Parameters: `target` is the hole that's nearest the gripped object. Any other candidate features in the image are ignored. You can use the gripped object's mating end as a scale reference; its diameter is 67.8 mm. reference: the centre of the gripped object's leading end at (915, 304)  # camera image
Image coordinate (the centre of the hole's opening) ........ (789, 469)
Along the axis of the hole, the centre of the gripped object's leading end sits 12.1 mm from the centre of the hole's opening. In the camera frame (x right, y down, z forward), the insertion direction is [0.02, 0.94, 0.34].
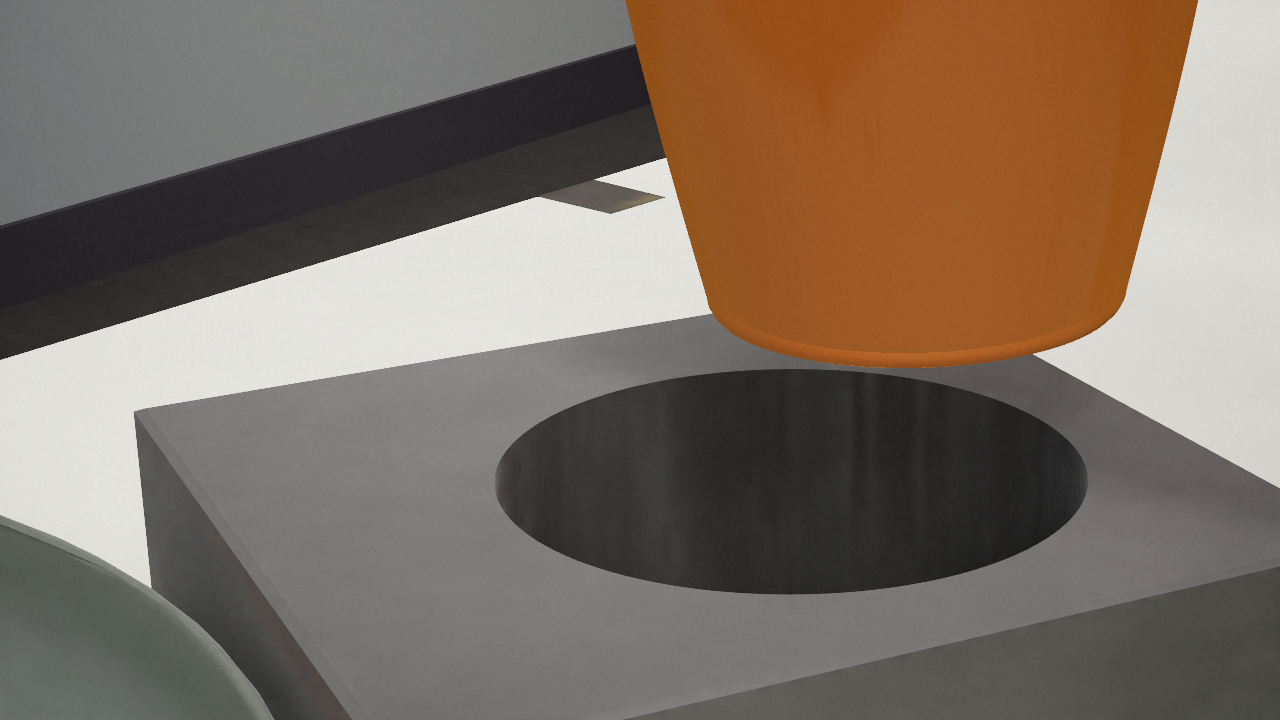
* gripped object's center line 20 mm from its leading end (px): (912, 148)
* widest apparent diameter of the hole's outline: 593 px
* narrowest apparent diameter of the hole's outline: 224 px
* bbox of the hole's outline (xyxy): [495, 369, 1087, 594]
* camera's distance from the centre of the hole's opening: 28.5 cm
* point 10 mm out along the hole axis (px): (788, 389)
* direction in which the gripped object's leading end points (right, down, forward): [0.05, 0.94, 0.33]
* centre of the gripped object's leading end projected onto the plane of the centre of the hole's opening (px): (913, 394)
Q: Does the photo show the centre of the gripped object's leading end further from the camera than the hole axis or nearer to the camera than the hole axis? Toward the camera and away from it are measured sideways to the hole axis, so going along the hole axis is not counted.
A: further
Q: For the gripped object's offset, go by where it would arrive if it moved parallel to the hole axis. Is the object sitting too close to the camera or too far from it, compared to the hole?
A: Too far
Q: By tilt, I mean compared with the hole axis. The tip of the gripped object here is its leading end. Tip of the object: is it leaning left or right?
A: Right.
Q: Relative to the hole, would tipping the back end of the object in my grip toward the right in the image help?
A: Yes
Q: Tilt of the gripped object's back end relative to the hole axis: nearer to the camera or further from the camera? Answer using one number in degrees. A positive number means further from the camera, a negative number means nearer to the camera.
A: 0
